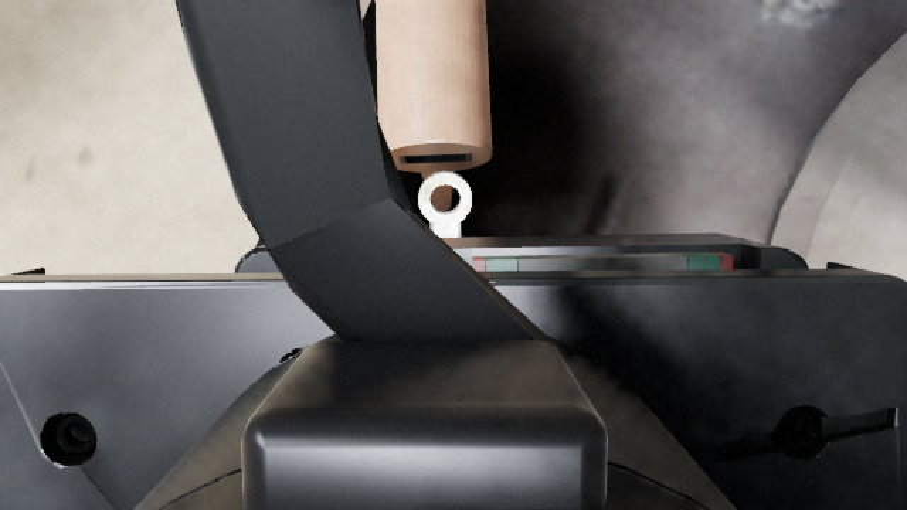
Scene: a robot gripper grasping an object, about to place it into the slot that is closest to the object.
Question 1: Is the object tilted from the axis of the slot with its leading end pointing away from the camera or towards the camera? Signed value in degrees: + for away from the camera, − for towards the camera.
-21

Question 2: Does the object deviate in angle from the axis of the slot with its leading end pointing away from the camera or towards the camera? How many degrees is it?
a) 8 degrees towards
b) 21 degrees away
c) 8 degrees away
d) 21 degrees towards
d

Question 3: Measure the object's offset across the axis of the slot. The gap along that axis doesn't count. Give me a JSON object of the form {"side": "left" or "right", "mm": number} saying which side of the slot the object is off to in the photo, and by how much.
{"side": "right", "mm": 1.9}

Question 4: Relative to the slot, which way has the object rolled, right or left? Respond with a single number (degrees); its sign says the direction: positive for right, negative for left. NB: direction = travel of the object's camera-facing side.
2

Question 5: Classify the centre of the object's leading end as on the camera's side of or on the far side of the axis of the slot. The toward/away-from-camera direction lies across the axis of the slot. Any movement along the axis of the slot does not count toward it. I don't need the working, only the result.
far side

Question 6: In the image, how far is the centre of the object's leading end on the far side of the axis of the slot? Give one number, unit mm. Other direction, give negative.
5.2
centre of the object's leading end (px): (444, 171)
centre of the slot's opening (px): (435, 158)
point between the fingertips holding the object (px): (447, 344)
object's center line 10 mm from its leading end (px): (445, 214)
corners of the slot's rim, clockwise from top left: (403, 156), (467, 154), (466, 160), (405, 163)
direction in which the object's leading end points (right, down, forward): [-0.02, -0.97, -0.24]
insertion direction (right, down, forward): [-0.04, -0.99, 0.13]
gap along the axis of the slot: 1.7 mm
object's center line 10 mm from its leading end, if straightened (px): (446, 214)
